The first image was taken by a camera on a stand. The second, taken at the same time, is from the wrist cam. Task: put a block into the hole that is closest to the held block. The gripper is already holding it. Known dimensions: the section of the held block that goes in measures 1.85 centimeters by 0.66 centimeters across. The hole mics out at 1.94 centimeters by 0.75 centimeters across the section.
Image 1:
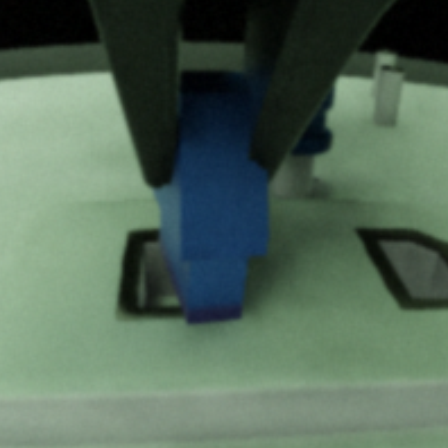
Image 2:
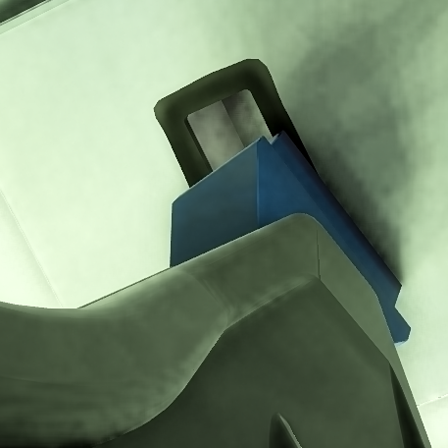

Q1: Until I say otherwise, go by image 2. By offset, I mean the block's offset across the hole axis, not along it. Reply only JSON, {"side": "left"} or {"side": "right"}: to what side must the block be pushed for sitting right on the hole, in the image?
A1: {"side": "left"}
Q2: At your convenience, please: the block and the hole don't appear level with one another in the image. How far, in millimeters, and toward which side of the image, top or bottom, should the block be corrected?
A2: Toward the top, 2.6 mm
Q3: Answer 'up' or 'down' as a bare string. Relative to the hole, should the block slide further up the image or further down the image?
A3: up
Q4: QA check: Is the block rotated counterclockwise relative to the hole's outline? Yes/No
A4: Yes
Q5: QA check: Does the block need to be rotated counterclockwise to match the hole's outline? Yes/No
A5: No
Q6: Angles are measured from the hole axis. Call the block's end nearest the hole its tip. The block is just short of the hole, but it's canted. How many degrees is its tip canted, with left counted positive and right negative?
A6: +4°
